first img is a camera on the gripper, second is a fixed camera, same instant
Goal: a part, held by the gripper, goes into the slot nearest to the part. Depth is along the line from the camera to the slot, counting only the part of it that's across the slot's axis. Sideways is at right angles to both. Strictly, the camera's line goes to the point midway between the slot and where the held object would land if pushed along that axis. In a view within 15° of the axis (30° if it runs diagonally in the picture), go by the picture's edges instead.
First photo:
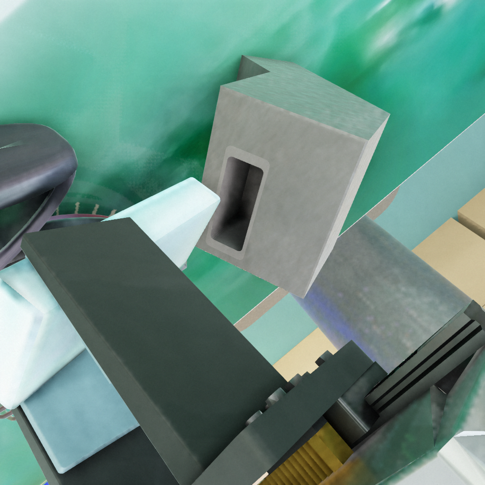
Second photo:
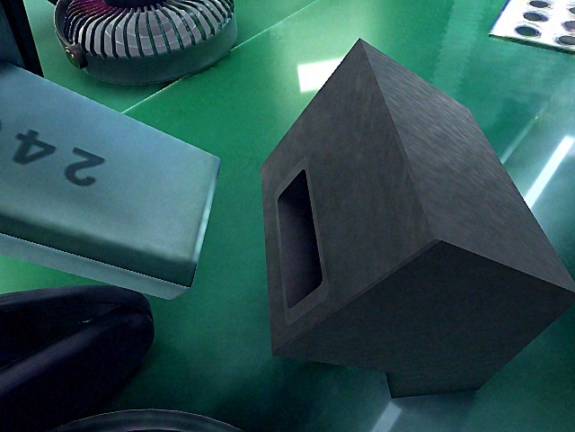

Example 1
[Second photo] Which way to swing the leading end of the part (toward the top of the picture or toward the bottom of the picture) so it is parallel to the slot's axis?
Up

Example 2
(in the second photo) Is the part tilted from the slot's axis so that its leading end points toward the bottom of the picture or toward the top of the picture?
Down

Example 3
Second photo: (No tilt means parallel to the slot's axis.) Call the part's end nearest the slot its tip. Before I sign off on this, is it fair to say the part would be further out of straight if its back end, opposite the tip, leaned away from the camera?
Yes

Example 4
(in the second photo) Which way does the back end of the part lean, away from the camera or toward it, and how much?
Away from the camera, 1.8 degrees.

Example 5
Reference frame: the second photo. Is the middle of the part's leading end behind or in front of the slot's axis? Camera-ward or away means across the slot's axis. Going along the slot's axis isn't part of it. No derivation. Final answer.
Behind

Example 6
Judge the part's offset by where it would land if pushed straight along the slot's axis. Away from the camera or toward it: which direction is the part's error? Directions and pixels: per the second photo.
Away from the camera.

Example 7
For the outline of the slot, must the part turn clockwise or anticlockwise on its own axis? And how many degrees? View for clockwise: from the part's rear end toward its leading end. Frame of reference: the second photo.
Anticlockwise, 14.1°
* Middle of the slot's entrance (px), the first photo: [235, 206]
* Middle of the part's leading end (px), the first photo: [186, 225]
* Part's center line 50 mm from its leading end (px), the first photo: [108, 278]
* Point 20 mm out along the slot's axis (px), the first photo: [214, 222]
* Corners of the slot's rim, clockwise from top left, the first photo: [228, 155], [264, 169], [241, 252], [209, 237]
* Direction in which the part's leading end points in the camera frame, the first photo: [0.39, -0.37, 0.84]
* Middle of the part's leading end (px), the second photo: [200, 227]
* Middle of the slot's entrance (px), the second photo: [296, 233]
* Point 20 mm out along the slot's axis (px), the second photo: [240, 216]
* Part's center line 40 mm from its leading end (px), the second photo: [53, 174]
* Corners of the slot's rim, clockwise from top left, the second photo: [304, 166], [323, 282], [287, 310], [277, 198]
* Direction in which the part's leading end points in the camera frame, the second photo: [0.83, 0.35, 0.43]
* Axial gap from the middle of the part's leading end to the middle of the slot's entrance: 29.1 mm
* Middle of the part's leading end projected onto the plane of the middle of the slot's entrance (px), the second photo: [283, 251]
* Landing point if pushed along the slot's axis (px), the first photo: [218, 201]
